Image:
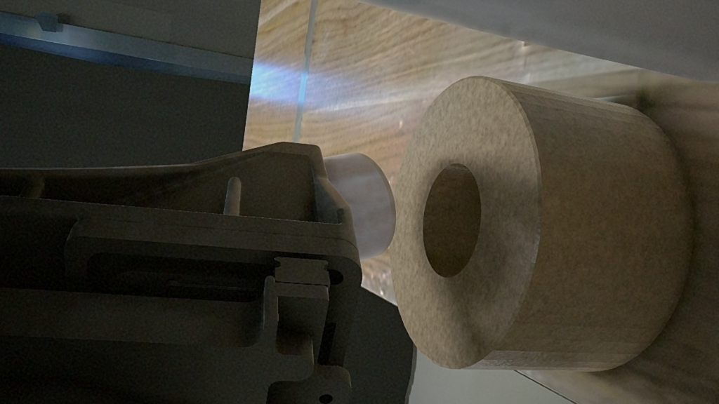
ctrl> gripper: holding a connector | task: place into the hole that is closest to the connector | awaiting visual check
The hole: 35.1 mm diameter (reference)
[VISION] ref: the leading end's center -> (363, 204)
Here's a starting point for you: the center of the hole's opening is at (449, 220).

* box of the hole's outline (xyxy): [422, 163, 480, 277]
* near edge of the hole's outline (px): (480, 223)
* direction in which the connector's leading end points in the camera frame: [0.81, -0.18, 0.56]
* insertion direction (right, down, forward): [0.92, 0.11, 0.37]
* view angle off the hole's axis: 60.6°
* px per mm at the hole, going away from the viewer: 1.6
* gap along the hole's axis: 22.3 mm
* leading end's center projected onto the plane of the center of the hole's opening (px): (426, 212)
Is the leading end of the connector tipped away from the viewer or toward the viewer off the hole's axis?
away
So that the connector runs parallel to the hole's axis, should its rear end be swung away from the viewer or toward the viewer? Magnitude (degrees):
13.9° away
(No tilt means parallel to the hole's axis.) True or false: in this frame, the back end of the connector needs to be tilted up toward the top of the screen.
True
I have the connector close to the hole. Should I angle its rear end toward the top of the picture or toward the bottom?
Top
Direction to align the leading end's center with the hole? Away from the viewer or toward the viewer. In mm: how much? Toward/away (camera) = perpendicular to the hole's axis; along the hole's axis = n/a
15.8 mm toward
